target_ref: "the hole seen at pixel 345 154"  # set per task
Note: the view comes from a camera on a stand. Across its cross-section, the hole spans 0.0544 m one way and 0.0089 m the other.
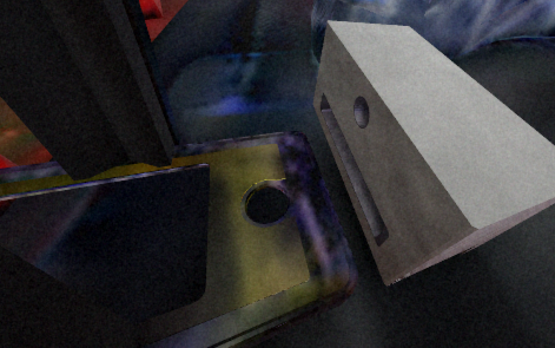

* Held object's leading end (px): (325, 192)
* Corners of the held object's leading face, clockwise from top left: (305, 130), (363, 280), (357, 289), (303, 142)
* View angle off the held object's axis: 73.3°
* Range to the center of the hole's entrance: 8.2 cm

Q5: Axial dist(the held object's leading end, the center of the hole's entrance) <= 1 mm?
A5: No
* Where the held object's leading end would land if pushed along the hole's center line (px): (357, 184)

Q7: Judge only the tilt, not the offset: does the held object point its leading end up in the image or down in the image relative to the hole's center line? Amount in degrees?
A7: 0.8° up

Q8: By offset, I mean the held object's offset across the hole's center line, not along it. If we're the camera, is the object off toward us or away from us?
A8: toward us

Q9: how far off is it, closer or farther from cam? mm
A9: closer, 5.0 mm

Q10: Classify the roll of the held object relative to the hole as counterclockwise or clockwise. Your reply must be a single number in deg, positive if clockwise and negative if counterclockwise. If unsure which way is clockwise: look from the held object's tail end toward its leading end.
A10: -4.7

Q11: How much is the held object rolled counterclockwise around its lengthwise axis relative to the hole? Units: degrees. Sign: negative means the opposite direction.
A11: +4.7

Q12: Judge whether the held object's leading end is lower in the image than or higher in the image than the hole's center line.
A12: Lower

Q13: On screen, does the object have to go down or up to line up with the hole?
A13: Up
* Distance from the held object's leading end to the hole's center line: 11.8 mm
